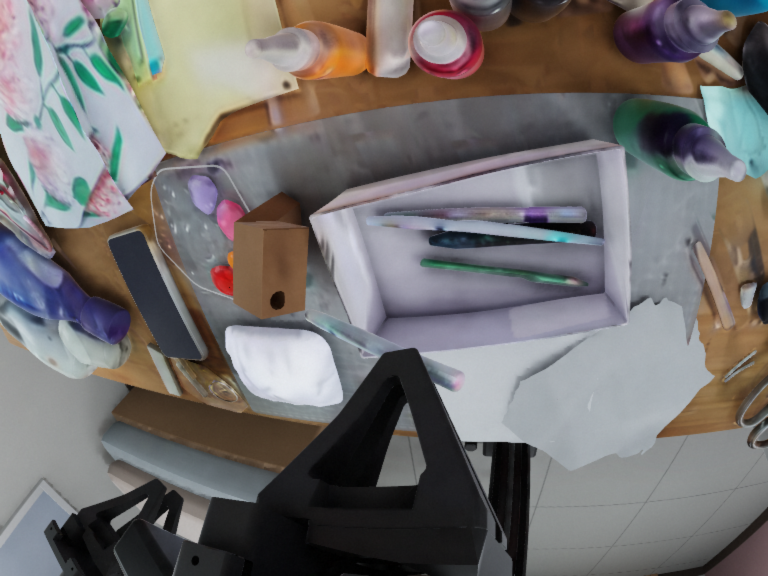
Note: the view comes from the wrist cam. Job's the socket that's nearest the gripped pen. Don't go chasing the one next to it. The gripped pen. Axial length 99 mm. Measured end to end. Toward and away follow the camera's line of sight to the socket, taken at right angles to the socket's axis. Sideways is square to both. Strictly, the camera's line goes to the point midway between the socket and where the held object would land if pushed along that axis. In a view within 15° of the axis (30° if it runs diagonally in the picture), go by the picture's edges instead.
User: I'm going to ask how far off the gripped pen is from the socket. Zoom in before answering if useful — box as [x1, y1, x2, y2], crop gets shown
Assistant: [240, 210, 370, 340]
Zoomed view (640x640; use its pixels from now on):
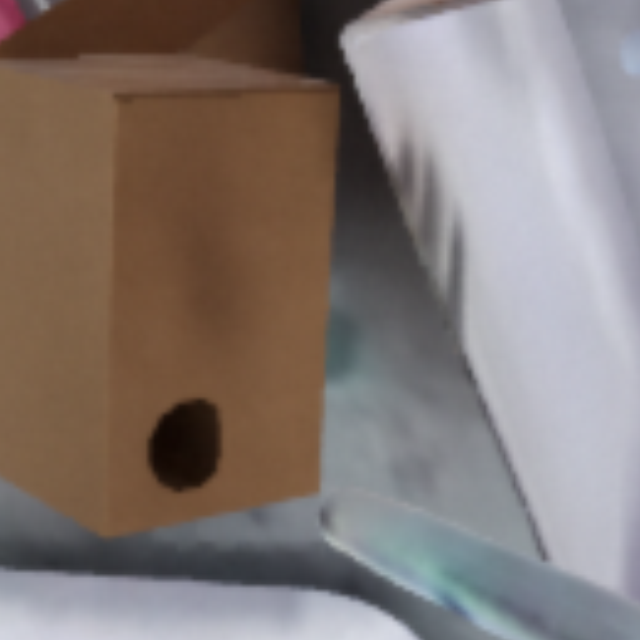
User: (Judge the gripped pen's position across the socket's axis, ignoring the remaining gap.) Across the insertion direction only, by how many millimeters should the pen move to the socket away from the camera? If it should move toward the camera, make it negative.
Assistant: -3 mm
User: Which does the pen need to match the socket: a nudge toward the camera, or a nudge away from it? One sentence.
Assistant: It needs a nudge toward the camera.
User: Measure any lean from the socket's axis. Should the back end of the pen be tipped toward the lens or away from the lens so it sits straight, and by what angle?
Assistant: Away from the lens, 6°
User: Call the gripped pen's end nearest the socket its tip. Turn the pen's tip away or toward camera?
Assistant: toward
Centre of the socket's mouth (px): (188, 445)
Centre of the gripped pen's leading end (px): (336, 511)
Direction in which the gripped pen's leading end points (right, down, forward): [-0.69, -0.21, 0.69]
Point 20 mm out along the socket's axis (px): (289, 493)
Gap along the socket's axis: 0.025 m
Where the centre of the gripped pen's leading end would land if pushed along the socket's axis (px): (208, 451)
